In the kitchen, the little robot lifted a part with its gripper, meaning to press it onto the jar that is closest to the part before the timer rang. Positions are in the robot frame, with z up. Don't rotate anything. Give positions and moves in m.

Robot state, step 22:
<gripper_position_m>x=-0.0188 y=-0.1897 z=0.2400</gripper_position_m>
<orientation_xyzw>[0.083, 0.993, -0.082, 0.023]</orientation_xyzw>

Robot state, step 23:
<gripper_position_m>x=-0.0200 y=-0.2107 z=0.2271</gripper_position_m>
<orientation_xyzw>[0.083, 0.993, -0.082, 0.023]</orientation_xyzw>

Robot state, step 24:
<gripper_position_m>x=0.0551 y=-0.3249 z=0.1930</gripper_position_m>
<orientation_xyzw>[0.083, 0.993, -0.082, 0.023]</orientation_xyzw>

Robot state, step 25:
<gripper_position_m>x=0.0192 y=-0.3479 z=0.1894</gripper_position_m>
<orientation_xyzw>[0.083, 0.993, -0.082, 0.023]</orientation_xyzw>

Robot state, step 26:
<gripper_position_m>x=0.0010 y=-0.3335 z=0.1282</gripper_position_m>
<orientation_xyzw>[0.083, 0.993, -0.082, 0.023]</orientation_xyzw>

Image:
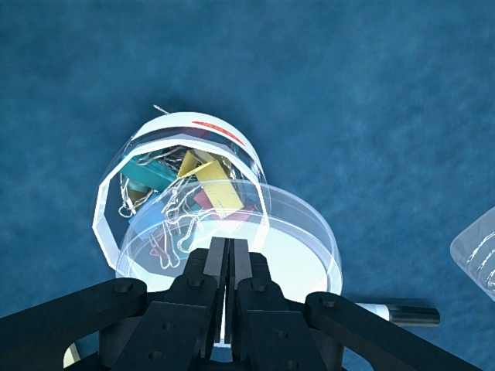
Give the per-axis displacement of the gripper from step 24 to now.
x=-0.0541 y=-0.0086 z=-0.0648

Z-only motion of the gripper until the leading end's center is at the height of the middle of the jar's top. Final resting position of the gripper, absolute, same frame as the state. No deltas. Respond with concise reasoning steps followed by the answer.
Now at x=0.0010 y=-0.3335 z=0.1282
Move by x=0.0000 y=0.0000 z=-0.0235
x: 0.0010 + 0.0000 = 0.0010
y: -0.3335 + 0.0000 = -0.3335
z: 0.1282 - 0.0235 = 0.1047
So: x=0.0010 y=-0.3335 z=0.1047
